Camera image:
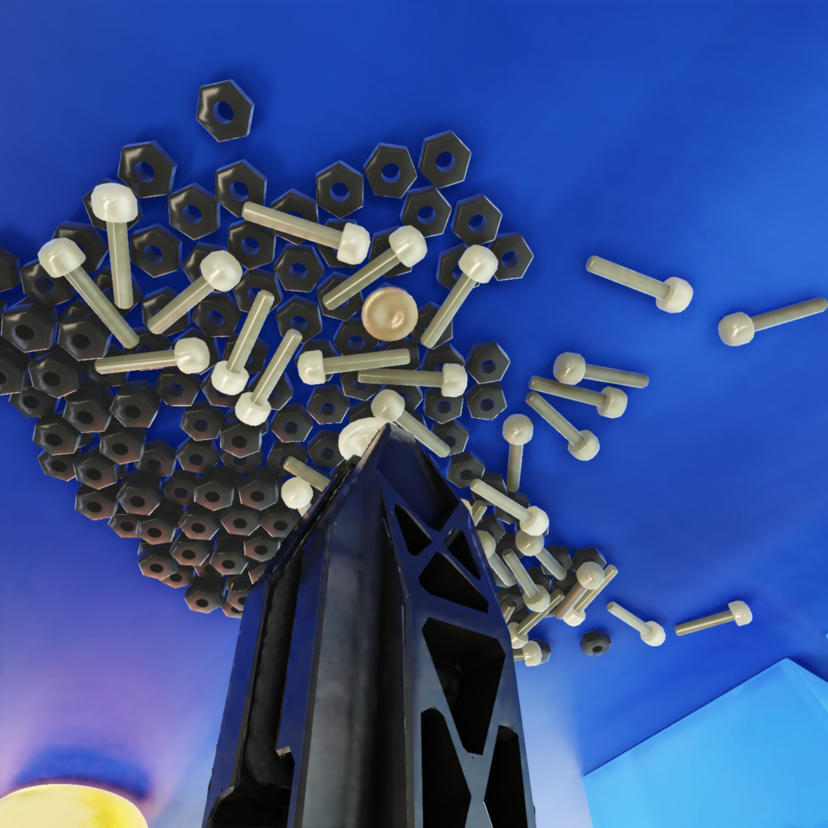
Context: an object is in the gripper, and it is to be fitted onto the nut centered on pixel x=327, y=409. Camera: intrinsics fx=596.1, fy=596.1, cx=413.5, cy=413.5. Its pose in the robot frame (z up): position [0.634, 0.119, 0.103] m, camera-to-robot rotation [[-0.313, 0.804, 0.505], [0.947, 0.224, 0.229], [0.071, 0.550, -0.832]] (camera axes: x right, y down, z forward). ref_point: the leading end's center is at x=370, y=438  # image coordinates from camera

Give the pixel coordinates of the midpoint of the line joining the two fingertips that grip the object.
x=377, y=457
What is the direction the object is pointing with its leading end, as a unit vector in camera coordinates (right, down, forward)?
[-0.14, -0.73, 0.67]
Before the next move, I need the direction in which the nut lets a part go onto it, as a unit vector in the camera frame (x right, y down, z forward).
[-0.07, -0.55, 0.83]
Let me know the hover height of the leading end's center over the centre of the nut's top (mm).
10.3
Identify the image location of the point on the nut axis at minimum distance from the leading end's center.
x=325, y=439
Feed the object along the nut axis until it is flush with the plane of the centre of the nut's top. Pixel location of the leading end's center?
x=369, y=408
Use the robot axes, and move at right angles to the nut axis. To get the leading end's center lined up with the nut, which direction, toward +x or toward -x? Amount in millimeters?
2.4 mm +x
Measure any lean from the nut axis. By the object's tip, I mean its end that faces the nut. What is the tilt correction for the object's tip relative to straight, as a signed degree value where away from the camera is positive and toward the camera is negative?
+14°
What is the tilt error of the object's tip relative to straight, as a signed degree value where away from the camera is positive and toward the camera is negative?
-14°
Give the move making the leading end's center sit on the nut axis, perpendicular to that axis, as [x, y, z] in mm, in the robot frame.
[2.4, -7.8, 0.0]
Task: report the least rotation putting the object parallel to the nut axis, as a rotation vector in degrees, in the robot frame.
[8, -12, 0]
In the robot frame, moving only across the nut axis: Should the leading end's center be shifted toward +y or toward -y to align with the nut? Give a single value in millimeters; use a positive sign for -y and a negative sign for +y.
7.8
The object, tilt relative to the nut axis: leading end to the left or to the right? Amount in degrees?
5 degrees left
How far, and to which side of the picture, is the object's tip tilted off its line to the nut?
5° to the left
